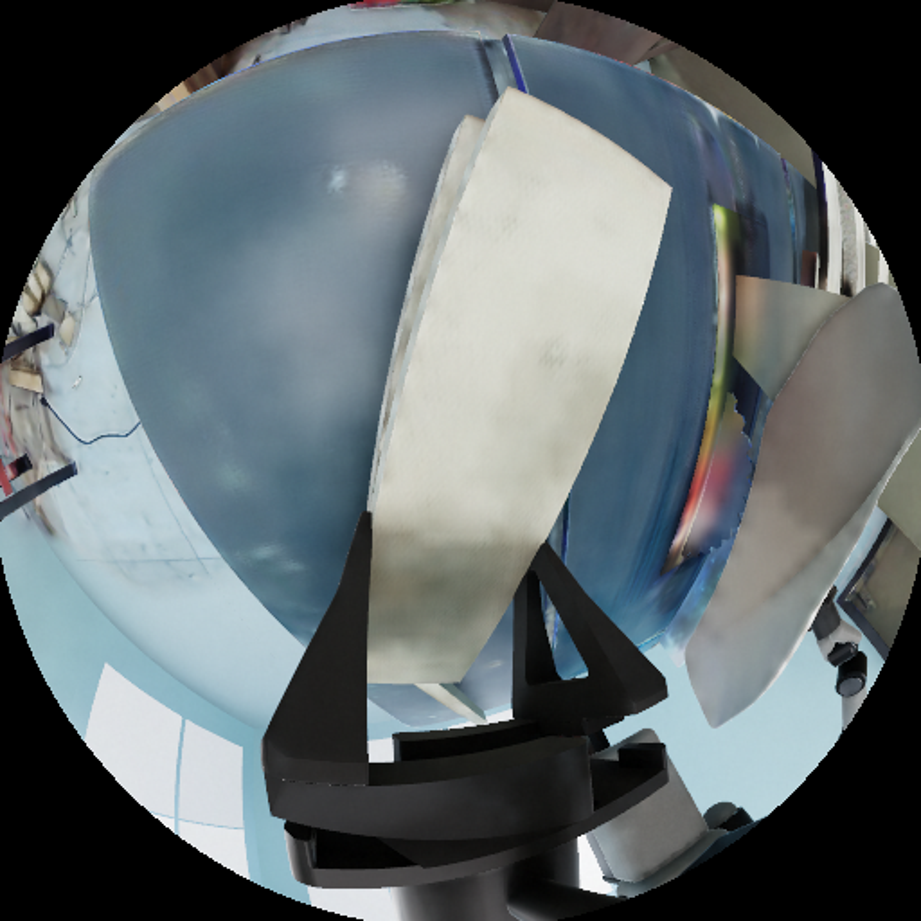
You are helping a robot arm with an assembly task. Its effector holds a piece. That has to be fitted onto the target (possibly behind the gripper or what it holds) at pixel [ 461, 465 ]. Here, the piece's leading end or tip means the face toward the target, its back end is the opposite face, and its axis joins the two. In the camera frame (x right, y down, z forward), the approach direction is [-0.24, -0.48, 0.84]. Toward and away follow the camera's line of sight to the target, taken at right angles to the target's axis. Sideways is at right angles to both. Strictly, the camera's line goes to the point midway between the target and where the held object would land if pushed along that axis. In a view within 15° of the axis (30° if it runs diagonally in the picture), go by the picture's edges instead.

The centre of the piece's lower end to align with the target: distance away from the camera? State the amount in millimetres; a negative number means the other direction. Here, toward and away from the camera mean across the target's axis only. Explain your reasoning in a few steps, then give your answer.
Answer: Leading end at (468, 475), target at (461, 465)
Gap along the axis ≈ 8.8 mm
Pushed straight on, it lands at (461, 463)
Its miss has a component of 1.3 px towards the camera
Scale that way ≈ 2.27 px/mm
Offset = 1.3 / 2.27 = 0.6 mm
So: 0.6

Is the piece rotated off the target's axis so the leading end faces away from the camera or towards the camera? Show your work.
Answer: Leading end at (468, 475)
10 mm back along its center line: (475, 490)
If it were straight, that would be at (476, 491)
The difference has a component of 1.3 px towards the camera
At about 2.43 px/mm, that's 1.3 / 2.43 = 0.5 mm
Its back end leans asin(0.5 / 10) = 3° that way, so its leading end points away from the camera
So: away

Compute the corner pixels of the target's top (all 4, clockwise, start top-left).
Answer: (465, 111), (623, 186), (459, 637), (357, 640)

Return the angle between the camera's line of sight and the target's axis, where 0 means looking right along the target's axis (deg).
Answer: 33 degrees

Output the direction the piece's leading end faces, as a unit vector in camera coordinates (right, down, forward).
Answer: [-0.23, -0.44, 0.87]
